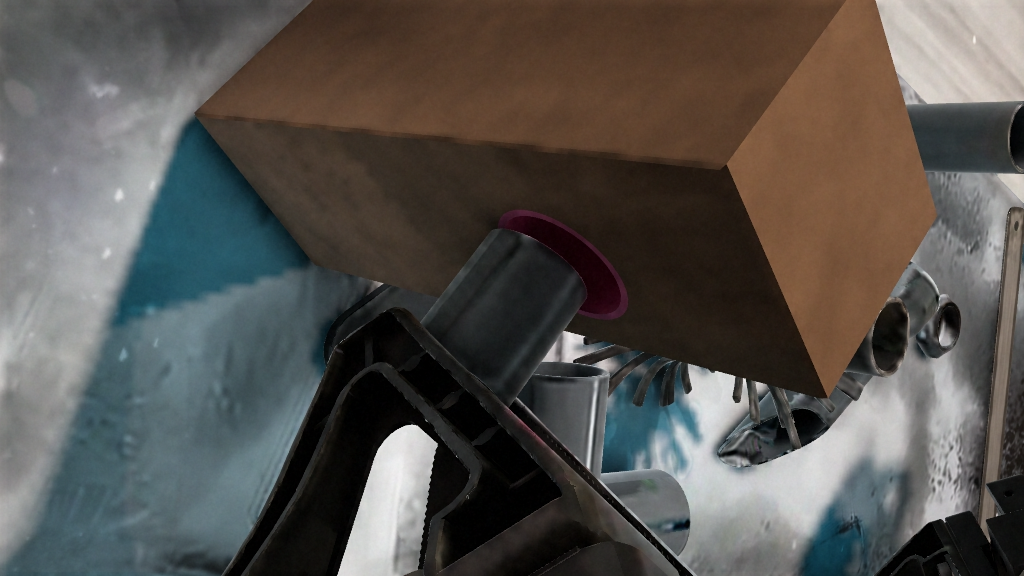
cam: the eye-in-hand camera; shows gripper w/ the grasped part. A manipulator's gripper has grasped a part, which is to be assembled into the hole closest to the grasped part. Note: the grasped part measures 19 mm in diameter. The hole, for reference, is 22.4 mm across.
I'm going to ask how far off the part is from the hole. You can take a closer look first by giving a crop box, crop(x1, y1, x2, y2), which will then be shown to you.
crop(430, 170, 730, 470)
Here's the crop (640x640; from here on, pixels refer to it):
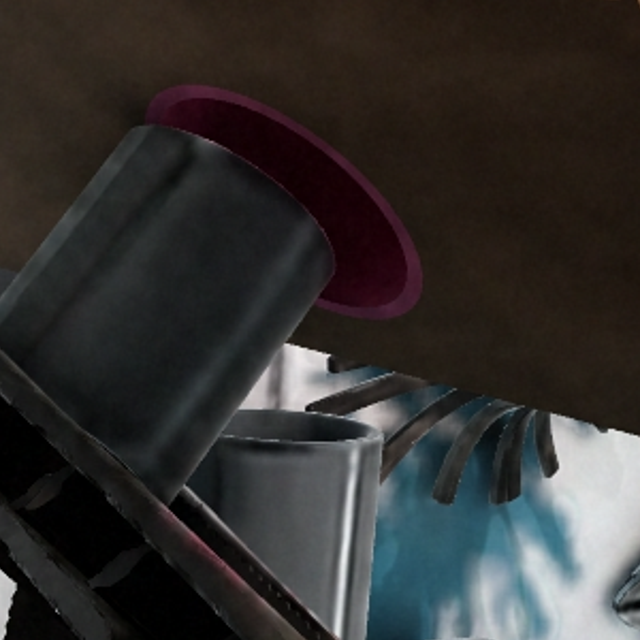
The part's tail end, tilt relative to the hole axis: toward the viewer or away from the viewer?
Away
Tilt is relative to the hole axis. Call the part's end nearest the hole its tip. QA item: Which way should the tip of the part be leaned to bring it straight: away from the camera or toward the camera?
The tip should be leaned 4° away from the camera.
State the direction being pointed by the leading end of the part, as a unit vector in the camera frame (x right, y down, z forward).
[0.57, -0.76, 0.33]
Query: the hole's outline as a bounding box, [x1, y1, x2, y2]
[159, 98, 407, 307]
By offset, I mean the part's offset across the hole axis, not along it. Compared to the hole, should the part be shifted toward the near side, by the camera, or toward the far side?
Toward the near side, 2.6 mm.
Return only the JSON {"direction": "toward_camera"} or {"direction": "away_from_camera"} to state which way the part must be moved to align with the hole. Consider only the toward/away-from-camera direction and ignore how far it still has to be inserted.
{"direction": "toward_camera"}
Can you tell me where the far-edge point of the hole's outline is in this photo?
[241, 253]
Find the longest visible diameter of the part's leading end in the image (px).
249 px
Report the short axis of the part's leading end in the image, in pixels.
90 px
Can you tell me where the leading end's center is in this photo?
[234, 199]
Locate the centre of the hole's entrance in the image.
[280, 205]
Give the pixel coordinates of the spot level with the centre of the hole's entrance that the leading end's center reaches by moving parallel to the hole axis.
[239, 192]
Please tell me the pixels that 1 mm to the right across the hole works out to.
13.3
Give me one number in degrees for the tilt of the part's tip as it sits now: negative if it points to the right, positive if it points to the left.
+2°
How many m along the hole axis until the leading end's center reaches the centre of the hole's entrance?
0.0007 m
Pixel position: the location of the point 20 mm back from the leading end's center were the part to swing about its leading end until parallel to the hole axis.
[79, 394]
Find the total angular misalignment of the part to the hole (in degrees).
4 degrees
